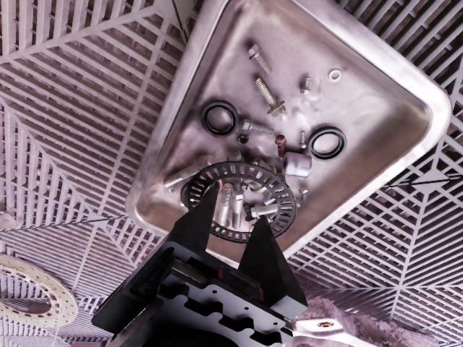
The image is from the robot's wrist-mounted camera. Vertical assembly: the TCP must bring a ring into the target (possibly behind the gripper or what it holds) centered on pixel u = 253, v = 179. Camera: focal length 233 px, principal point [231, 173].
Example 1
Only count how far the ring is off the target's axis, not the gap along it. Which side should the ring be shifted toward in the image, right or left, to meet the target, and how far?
Right, 10.9 mm
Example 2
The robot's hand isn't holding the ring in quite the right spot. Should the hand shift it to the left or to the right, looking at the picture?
It should shift it to the right.
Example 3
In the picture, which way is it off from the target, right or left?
left
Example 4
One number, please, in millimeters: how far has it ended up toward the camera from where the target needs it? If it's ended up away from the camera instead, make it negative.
-12.1 mm
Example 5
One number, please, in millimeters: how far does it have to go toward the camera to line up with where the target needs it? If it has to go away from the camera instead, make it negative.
+12.1 mm
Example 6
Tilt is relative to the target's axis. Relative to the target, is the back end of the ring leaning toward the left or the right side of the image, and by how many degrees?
Toward the left side, 4 degrees
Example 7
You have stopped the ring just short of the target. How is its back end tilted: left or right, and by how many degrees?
Left, 4°
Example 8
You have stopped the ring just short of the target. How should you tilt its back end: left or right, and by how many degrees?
Right, 4°
